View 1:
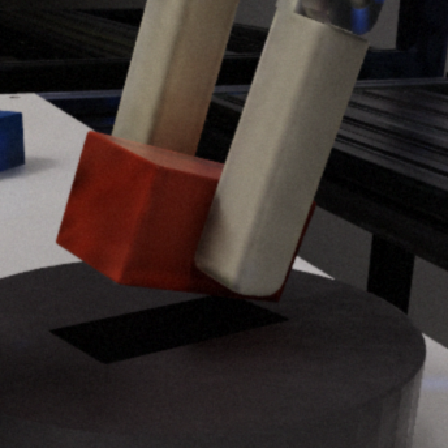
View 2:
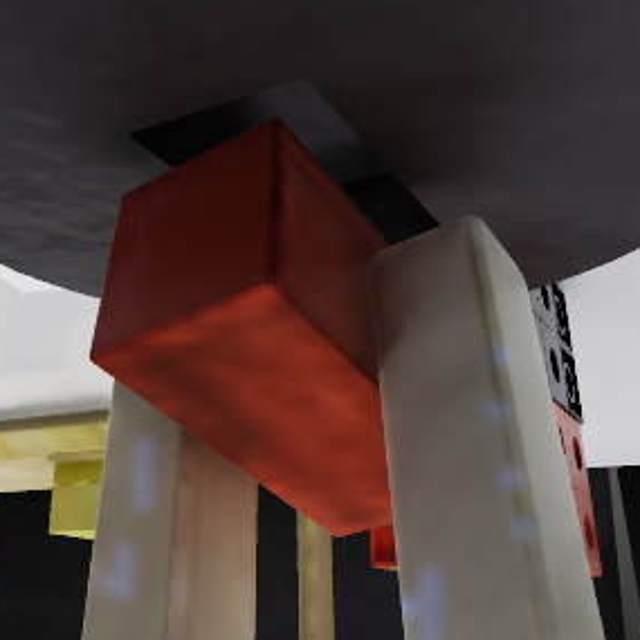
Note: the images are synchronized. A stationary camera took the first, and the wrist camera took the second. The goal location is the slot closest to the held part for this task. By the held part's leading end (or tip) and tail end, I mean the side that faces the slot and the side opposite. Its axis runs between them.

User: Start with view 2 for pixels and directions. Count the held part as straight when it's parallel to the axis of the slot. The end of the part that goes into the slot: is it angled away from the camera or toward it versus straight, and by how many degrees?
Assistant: Away from the camera, 18°
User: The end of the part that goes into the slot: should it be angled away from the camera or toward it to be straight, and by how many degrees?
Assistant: Toward the camera, 18°
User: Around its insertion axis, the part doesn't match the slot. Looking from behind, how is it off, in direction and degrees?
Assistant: Counter-clockwise by 5°
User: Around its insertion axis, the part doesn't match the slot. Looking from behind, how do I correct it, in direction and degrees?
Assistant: Clockwise by 5°
